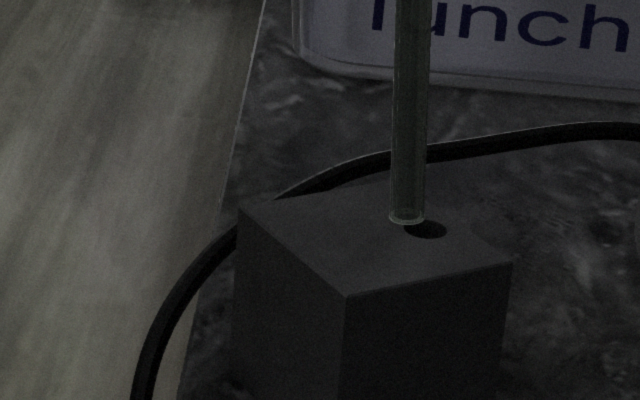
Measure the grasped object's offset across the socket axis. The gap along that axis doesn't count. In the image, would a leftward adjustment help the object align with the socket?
No
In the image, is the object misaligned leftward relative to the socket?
Yes
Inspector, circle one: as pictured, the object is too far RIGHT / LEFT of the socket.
Left
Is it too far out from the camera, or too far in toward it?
Too far out from the camera, 1.3 mm.
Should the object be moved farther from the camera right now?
No
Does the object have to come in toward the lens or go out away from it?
in
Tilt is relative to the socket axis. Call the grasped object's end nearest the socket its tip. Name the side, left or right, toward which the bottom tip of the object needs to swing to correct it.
left
